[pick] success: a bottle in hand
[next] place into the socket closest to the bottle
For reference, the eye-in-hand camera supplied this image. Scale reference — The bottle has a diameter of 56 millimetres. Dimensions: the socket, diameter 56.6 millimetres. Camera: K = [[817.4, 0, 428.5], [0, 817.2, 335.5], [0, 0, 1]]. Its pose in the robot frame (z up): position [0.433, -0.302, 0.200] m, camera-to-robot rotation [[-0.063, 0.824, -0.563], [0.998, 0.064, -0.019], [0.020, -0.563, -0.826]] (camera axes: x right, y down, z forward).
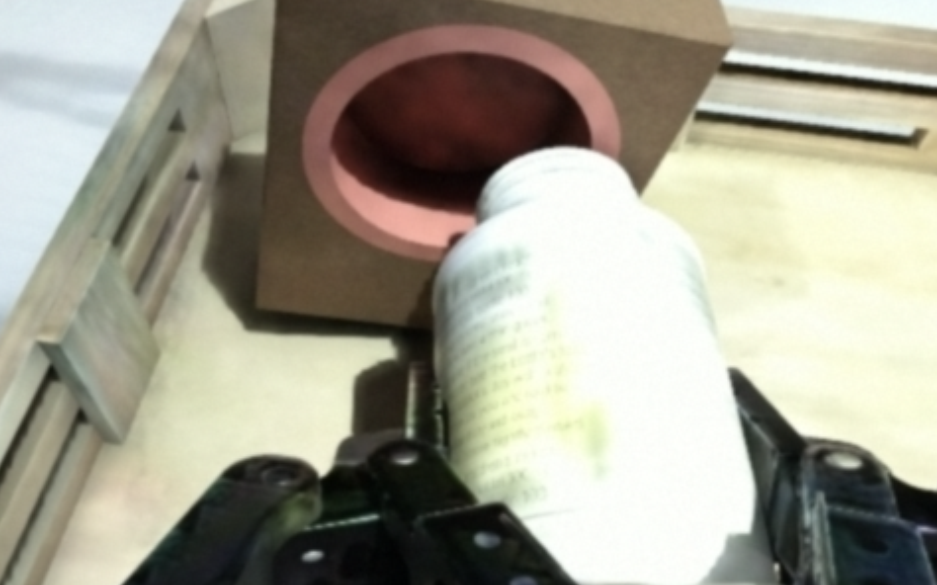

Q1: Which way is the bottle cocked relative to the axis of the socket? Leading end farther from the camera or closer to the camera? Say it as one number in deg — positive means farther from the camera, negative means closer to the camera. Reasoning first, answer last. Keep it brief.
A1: Leading end at (555, 202)
50 mm back along its center line: (578, 393)
If it were straight, that would be at (577, 392)
The difference has a component of 0.8 px farther from the camera
At about 2.59 px/mm, that's 0.8 / 2.59 = 0.3 mm
Its back end leans asin(0.3 / 50) = 0° that way
Answer: 0
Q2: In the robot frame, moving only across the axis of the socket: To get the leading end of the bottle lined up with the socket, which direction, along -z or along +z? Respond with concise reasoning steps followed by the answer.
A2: Move right ≈ -20.2 mm, along [-0.06, 0.99, 0.15]
Move farther from the camera ≈ -13.8 mm, along [-0.01, 0.15, -0.99]
z: -20.2 × 0.15 + -13.8 × -0.99 = 10.6 mm
Answer: +z
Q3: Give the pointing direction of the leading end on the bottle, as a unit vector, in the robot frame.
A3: [-1.00, -0.07, 0.01]
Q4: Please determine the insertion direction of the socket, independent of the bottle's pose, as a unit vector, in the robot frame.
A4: [-1.00, -0.06, 0.00]
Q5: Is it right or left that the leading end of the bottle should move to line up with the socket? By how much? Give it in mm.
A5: 20.2 mm left
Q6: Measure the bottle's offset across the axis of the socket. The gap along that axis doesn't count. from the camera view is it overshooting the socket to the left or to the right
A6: to the right
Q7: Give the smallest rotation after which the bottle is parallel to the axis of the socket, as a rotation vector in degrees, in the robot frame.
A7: [0, 0, 0]
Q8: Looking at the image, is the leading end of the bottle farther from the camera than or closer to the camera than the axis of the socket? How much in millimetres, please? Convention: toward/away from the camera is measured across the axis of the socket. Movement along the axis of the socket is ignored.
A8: 13.8 mm farther
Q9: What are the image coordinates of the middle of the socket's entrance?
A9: (460, 162)
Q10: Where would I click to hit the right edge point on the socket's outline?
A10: (592, 149)
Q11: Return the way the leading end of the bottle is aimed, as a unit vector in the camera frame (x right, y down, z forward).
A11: [0.00, -0.83, 0.56]
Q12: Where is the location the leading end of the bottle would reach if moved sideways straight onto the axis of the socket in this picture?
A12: (460, 167)
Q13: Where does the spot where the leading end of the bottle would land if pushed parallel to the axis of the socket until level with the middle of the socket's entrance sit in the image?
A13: (554, 197)
